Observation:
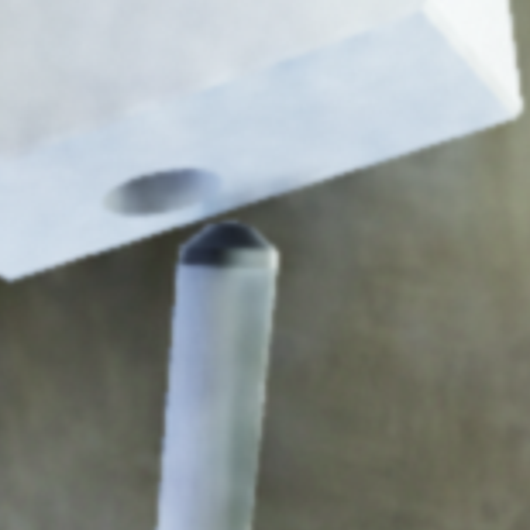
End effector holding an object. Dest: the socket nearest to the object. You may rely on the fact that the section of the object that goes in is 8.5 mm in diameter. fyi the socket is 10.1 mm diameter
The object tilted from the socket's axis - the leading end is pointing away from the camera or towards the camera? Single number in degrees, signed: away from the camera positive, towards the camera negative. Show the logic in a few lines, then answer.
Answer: If it were straight, the object would be seen about 72° from end-on
It's seen about 91° from end-on
Its rear end leans 91 - 72 = 19° away from the camera, so its leading end points towards the camera
=> -19

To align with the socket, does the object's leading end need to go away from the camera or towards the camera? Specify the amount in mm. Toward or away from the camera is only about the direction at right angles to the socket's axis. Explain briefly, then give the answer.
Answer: Leading end at (231, 220), socket at (162, 193)
Gap along the axis ≈ 1.4 mm
Pushed straight in, it lands at (229, 204)
Its miss has a component of 23.3 px away from the camera
Scale that way ≈ 3.99 px/mm
Offset = 23.3 / 3.99 = 5.8 mm
=> 5.8 mm towards

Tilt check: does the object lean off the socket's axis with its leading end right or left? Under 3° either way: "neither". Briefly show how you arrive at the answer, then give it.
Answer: Leading end at (231, 220)
20 mm back along its center line: (210, 453)
If it were straight, that would be at (259, 449)
The difference has a component of 49.0 px left
At about 11.57 px/mm, that's 49.0 / 11.57 = 4.2 mm
Its rear end leans asin(4.2 / 20) = 12° that way, so its leading end points right
=> Right
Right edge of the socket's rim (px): (223, 181)
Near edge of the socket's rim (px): (158, 171)
